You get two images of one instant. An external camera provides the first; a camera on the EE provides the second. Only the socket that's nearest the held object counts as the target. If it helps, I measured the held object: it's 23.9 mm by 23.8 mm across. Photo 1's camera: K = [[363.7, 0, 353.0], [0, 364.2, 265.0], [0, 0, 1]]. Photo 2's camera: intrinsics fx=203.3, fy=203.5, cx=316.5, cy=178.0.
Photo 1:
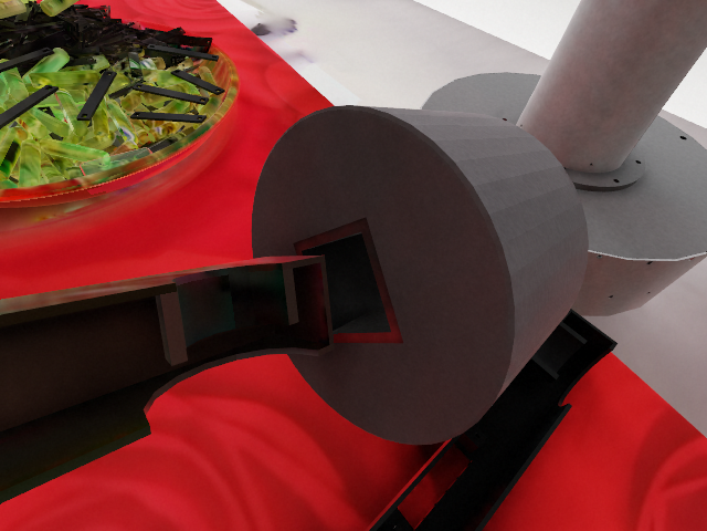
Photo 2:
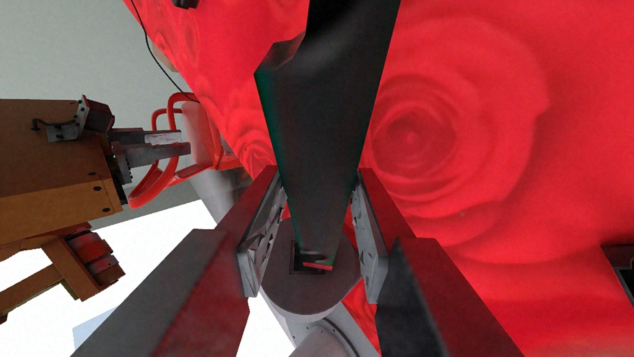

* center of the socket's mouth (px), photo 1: [342, 288]
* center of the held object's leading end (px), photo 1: [298, 299]
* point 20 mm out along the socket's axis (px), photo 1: [279, 314]
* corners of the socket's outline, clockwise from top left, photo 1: [301, 250], [361, 231], [391, 332], [327, 333]
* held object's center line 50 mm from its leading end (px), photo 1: [71, 365]
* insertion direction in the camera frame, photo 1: [0.69, -0.26, 0.68]
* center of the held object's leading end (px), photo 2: [319, 253]
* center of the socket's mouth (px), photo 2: [307, 256]
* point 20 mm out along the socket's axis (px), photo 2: [308, 247]
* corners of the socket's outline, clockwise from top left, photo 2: [294, 242], [320, 243], [321, 271], [292, 271]
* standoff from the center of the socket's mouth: 7 mm
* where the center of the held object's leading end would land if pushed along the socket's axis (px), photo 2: [319, 256]
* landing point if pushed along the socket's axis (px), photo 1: [318, 291]
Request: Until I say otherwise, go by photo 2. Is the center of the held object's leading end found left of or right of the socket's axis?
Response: right
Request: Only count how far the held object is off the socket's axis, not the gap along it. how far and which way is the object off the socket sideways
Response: 10 mm right
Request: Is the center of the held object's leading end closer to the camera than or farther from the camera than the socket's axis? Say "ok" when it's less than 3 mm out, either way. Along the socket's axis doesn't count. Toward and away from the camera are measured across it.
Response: ok
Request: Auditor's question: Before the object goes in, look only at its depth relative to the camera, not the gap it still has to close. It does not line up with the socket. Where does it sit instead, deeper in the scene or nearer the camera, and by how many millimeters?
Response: Deeper in the scene, 2 mm
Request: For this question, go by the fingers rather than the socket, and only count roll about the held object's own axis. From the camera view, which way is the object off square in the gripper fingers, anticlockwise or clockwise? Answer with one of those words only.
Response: clockwise
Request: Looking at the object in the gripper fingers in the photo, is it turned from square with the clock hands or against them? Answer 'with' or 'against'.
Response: with
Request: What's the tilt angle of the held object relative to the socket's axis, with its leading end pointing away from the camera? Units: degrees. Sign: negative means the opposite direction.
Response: 6
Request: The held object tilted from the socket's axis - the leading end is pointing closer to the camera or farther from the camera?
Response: farther
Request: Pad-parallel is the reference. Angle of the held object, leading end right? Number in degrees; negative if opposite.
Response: 0
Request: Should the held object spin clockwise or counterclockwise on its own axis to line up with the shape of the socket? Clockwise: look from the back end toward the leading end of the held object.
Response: counterclockwise
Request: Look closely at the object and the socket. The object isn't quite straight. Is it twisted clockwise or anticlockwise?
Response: clockwise
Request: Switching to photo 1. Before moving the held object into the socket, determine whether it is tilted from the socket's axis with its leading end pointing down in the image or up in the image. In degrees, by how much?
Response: down, 5 degrees
